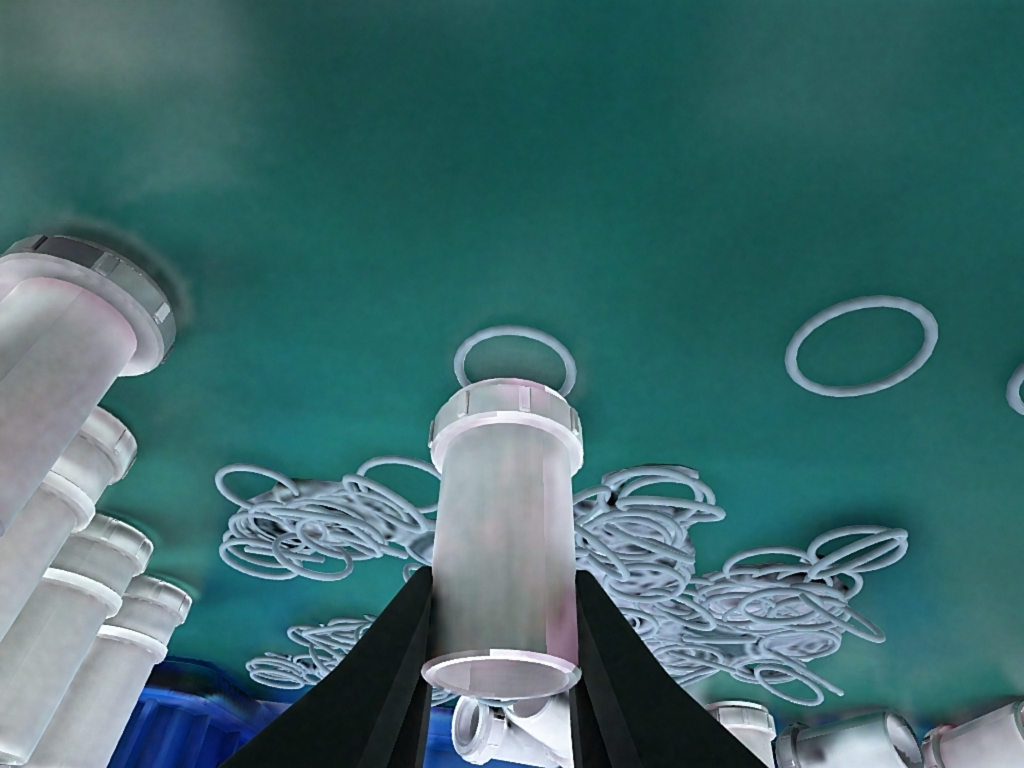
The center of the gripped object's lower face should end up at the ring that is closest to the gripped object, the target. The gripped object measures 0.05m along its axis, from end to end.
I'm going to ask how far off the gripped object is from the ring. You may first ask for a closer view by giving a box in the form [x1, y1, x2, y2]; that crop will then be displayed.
[180, 148, 800, 768]
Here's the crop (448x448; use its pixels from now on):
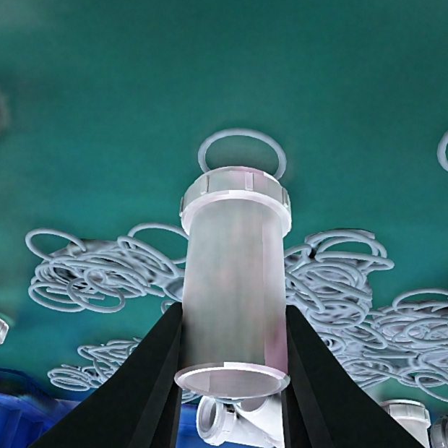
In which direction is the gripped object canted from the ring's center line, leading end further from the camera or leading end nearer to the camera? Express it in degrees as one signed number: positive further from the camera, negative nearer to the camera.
-1
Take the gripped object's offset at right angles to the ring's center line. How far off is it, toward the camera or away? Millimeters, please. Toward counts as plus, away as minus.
-10.3 mm
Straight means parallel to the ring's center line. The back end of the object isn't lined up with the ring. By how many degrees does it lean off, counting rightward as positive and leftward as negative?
+5°
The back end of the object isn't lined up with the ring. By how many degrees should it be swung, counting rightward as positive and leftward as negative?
-5°
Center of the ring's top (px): (241, 163)
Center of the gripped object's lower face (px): (236, 194)
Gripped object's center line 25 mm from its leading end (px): (234, 274)
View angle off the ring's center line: 47 degrees
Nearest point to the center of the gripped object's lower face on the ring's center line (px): (240, 171)
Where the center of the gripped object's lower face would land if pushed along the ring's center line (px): (237, 187)
